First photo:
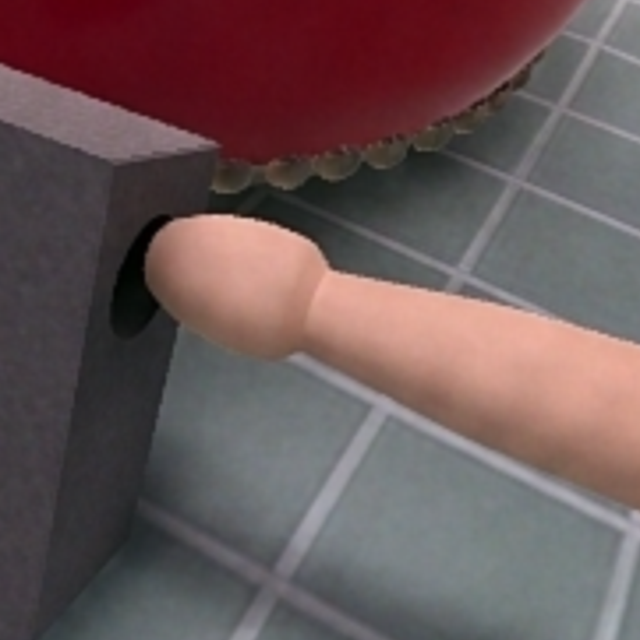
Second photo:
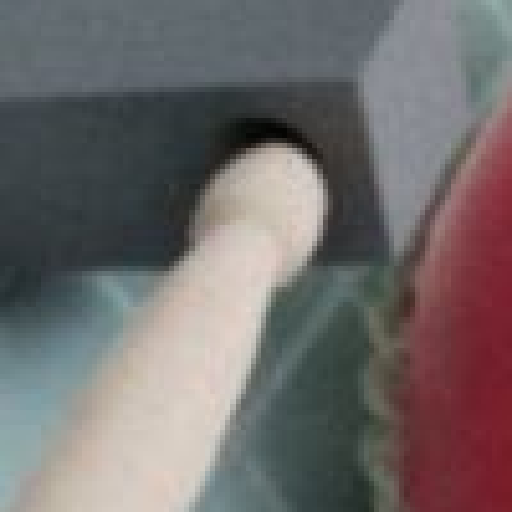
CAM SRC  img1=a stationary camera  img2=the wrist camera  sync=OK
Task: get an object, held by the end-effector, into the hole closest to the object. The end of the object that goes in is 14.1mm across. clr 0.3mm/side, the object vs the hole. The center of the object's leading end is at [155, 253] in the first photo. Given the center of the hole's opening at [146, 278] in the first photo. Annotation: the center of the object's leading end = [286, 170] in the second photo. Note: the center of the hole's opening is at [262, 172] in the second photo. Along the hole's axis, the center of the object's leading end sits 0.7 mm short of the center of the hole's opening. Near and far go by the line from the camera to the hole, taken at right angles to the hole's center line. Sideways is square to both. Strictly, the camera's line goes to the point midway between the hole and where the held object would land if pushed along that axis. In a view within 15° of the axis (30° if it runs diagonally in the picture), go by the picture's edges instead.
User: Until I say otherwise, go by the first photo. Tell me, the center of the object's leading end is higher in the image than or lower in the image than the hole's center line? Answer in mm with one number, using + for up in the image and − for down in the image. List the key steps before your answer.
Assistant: Leading end at [155, 253], hole at [146, 278]
Gap along the axis ≈ 0.7 mm
Pushed straight in, it lands at [150, 251]
Its miss has a component of 26.4 px up in the image
Scale that way ≈ 9.15 px/mm
Offset = 26.4 / 9.15 = 2.9 mm
Final answer: +2.9
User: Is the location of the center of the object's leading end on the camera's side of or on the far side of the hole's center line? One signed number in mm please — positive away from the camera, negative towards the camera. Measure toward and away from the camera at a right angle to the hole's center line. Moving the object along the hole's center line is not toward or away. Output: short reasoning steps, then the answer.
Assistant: The first photo: leading end at [155, 253], hole at [146, 278]
The second photo: leading end at [286, 170], hole at [262, 172]
Let g be the gap along the axis, d the offset away from the first photo's camera, and s the offset downward in the first photo
s ≈ -2.9 mm
In the first photo it looks 0.0 mm out along the axis: 0.93 g + 0.37 d + 0.01 s = 0.0
In the second photo it looks -1.6 mm out along the axis: 0.59 g + 0.77 d + 0.24 s = -1.6
Solving: g = 0.7 mm, d = -1.7 mm
Final answer: -1.7
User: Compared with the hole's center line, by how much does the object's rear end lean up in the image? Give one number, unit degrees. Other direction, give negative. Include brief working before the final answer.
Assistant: Leading end at [155, 253]
50 mm back along its center line: [611, 417]
If it were straight, that would be at [606, 427]
The difference has a component of 10.4 px up in the image
At about 10.06 px/mm, that's 10.4 / 10.06 = 1.0 mm
Its rear end leans asin(1.0 / 50) = 1° that way, so its leading end points down in the image
Final answer: +1
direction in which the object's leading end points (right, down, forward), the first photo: [-0.93, -0.35, 0.12]
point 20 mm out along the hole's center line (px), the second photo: [207, 262]
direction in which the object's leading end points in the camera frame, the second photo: [0.38, -0.63, 0.68]
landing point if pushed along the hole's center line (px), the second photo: [288, 167]
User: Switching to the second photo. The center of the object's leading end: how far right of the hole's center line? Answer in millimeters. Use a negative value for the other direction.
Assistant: +2.3
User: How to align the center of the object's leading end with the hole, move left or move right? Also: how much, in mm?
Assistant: left, 2.3 mm
